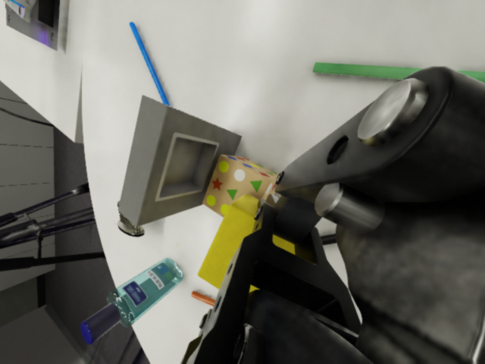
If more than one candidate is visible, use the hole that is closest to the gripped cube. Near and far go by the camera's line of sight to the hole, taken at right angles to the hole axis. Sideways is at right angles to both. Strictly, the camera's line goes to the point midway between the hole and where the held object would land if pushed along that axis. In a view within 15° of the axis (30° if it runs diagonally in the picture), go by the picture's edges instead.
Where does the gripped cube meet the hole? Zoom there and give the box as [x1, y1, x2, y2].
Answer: [70, 60, 320, 310]
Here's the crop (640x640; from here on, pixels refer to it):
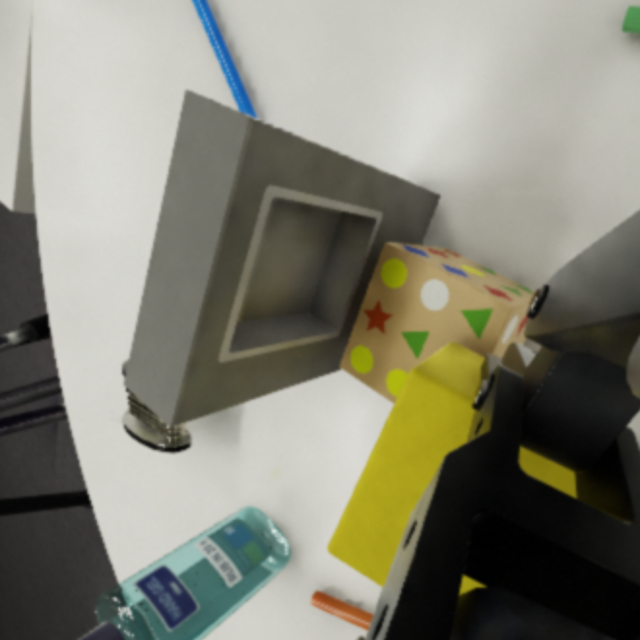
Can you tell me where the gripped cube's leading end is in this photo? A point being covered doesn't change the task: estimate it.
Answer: (398, 426)
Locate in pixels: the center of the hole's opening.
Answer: (311, 278)
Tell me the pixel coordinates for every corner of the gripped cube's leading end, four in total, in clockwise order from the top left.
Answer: (409, 367), (451, 339), (392, 463), (322, 553)
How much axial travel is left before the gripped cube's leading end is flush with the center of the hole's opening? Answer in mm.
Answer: 56 mm
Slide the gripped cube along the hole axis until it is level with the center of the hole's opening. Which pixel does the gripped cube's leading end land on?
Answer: (265, 333)
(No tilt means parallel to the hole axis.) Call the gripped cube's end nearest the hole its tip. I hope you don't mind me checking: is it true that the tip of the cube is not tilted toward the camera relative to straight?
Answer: No
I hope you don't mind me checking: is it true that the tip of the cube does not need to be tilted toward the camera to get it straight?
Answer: Yes
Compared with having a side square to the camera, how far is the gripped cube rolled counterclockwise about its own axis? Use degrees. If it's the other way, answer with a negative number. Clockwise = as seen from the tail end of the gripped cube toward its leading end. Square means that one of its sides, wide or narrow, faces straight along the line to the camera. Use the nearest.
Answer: 25
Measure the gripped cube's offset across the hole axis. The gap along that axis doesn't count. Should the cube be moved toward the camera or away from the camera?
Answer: away from the camera
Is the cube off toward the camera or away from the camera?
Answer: toward the camera
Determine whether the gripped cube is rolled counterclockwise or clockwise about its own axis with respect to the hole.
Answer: clockwise
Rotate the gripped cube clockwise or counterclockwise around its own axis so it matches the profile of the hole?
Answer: counterclockwise
